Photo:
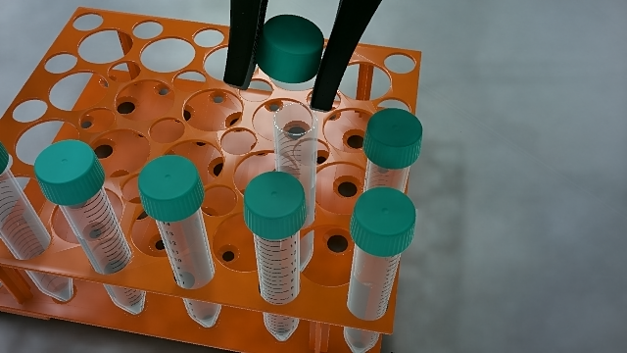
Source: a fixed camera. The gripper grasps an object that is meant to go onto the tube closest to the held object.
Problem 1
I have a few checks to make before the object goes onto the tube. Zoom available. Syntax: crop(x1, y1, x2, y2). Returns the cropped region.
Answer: crop(210, 0, 370, 160)
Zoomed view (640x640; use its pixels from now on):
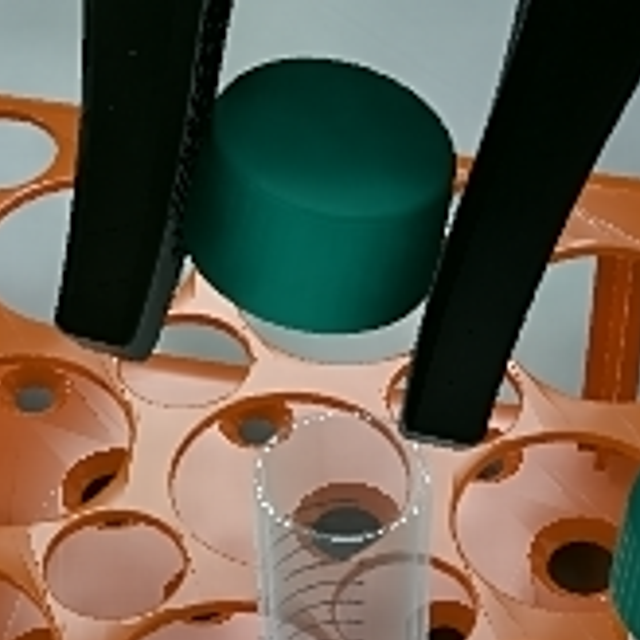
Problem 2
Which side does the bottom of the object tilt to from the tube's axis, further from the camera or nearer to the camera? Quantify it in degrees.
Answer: Further, 0.9°
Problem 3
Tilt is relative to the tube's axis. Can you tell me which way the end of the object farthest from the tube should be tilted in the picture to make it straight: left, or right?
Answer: Left
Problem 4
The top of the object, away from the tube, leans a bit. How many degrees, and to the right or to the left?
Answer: 10.8° to the right
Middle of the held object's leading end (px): (310, 243)
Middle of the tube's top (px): (342, 475)
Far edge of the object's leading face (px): (310, 156)
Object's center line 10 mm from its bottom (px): (332, 148)
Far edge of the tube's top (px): (341, 410)
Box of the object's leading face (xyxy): [182, 155, 437, 337]
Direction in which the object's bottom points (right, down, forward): [-0.21, 0.59, 0.78]
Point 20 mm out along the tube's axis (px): (341, 310)
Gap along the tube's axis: 27 mm
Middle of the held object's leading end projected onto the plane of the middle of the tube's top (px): (315, 471)
